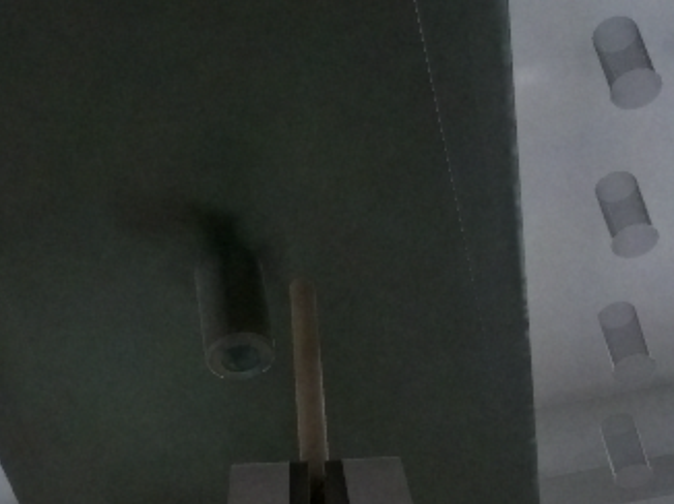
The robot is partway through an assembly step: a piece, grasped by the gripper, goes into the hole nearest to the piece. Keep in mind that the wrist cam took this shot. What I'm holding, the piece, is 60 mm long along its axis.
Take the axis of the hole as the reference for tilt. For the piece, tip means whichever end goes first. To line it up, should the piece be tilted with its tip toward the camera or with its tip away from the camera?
Tilt it 10° with its tip toward the camera.
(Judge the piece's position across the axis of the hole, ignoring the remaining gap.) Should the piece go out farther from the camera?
Yes
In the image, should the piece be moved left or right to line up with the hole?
Left
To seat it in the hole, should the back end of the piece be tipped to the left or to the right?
right
